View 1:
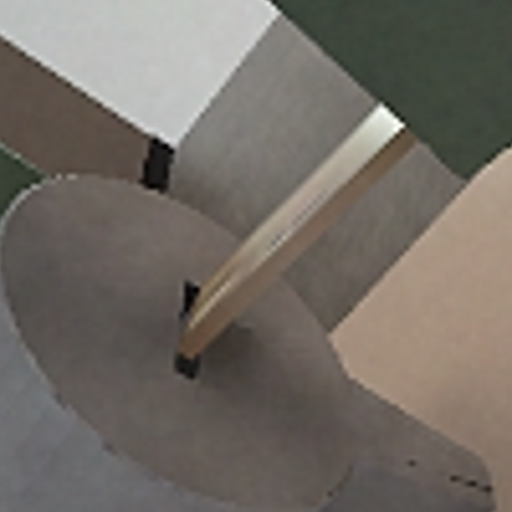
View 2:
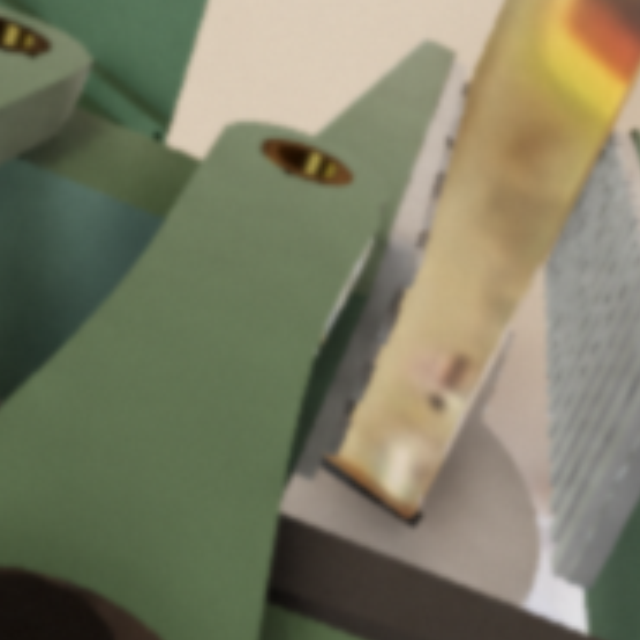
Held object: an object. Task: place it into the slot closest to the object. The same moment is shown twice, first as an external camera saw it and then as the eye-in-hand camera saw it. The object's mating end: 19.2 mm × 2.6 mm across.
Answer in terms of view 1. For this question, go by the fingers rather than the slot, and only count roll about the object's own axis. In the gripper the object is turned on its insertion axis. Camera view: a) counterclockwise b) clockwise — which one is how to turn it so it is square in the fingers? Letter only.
a

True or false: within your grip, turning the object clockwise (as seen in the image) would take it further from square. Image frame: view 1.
True

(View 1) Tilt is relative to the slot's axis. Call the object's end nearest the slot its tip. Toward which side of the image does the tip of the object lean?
Left

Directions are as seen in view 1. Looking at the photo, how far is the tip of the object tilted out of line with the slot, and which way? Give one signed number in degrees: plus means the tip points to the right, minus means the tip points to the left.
-5°

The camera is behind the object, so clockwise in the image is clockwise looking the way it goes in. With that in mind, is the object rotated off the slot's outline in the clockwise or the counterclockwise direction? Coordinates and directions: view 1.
It's rotated off in the clockwise direction.

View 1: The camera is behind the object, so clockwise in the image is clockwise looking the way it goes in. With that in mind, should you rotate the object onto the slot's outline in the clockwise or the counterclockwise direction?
Rotate it in the counterclockwise direction.

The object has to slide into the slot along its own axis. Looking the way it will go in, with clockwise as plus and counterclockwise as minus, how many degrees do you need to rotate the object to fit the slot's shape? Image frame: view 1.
-11°

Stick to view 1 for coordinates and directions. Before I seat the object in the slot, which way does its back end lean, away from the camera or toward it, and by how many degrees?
Away from the camera, by 4 degrees.
